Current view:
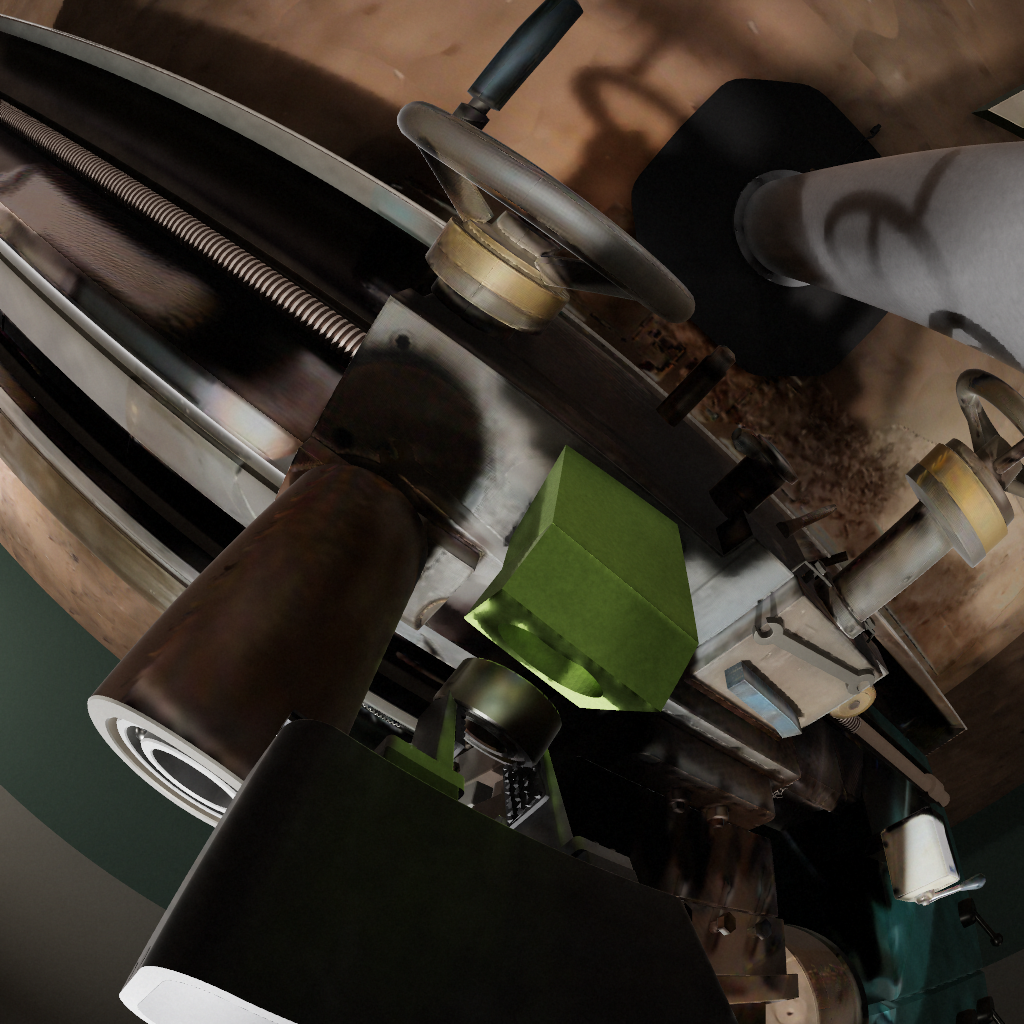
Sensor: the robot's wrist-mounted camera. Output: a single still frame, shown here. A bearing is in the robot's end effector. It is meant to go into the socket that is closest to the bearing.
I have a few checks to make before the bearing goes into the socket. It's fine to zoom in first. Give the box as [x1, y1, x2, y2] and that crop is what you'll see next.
[420, 570, 670, 820]
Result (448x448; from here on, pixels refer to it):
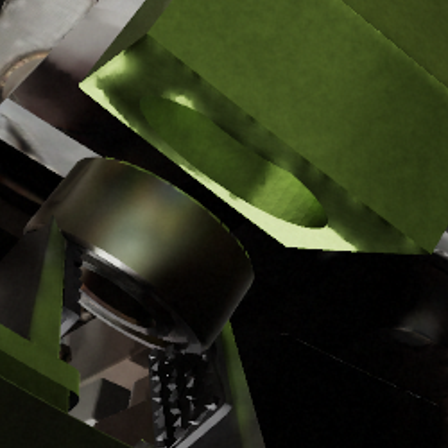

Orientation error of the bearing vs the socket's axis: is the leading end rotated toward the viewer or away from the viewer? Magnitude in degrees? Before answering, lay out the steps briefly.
If it were straight, the bearing would be seen about 82° from end-on
It's seen about 70° from end-on
Its tail end leans 82 - 70 = 12° toward the viewer, so its leading end points away from the viewer
Answer: Away, 12°

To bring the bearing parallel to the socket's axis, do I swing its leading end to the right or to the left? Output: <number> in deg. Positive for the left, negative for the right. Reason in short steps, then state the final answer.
Leading end at (163, 224)
20 mm back along its center line: (115, 290)
If it were straight, that would be at (112, 292)
The difference has a component of 1.2 px to the right
At about 4.37 px/mm, that's 1.2 / 4.37 = 0.3 mm
Its tail end leans asin(0.3 / 20) = 1° that way, so its leading end points to the left
Answer: -1

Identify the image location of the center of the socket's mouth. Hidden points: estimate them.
(231, 165)

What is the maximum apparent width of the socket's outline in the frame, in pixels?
224 px

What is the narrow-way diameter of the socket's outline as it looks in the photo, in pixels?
53 px

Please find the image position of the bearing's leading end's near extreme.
(185, 190)

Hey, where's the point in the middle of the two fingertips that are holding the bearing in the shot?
(112, 288)

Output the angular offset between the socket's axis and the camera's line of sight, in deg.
77°

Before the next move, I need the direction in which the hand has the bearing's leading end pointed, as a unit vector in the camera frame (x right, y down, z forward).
[0.54, -0.60, 0.59]

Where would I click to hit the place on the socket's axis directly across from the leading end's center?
(179, 238)

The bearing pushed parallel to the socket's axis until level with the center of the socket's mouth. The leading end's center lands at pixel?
(216, 150)

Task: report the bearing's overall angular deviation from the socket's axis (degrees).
12°
